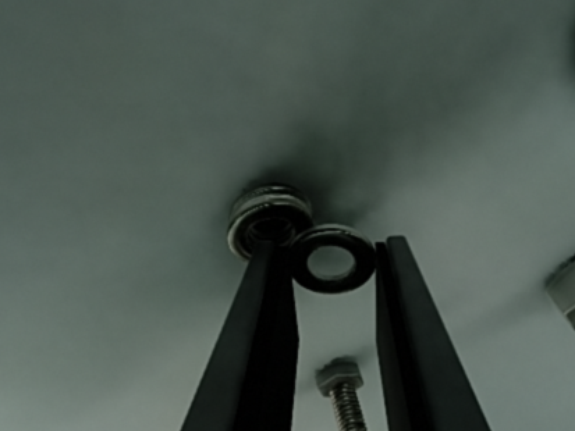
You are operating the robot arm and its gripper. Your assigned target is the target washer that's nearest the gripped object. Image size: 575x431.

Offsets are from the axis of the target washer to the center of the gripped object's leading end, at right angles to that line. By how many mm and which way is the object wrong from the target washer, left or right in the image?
11.5 mm right

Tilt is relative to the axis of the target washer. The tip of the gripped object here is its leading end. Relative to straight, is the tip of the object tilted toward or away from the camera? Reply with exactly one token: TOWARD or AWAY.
AWAY

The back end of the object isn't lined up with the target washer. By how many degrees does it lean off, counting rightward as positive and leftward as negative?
-12°

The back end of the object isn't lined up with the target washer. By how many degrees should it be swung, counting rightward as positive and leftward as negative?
+12°

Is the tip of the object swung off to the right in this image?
Yes.

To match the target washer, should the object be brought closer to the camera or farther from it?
Closer

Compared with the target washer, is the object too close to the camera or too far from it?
Too far

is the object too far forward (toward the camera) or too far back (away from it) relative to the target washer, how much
too far back, 5.9 mm
